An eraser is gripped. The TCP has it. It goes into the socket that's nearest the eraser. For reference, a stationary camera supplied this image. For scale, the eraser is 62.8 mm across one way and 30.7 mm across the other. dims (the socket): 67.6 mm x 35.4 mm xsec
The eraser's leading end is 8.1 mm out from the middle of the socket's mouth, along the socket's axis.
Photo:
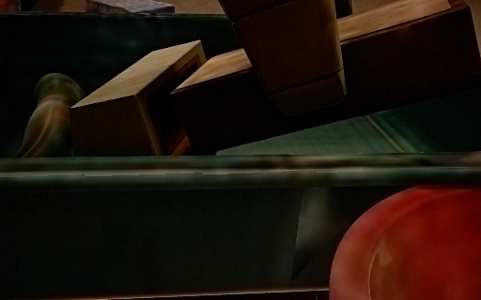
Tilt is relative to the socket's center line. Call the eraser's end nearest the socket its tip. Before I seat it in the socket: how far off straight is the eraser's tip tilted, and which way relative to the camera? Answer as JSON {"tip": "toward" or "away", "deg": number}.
{"tip": "away", "deg": 3}
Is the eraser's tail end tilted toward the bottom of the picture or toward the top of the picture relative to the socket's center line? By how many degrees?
4° up
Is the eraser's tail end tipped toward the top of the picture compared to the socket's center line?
Yes
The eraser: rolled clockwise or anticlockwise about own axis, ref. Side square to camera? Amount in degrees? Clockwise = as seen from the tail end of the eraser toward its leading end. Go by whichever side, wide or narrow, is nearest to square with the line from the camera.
13° anticlockwise
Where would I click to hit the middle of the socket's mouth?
x=187, y=113
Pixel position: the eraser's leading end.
x=202, y=103
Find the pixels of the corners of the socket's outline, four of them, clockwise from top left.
x=151, y=102, x=196, y=60, x=215, y=121, x=177, y=176
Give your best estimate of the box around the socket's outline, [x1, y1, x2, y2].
[151, 60, 215, 176]
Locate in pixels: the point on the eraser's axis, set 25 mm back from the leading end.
x=249, y=90
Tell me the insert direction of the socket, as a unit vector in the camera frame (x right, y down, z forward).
[-0.94, 0.16, 0.30]
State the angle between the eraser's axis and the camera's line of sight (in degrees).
66
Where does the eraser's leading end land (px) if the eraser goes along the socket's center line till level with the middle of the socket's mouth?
x=186, y=106
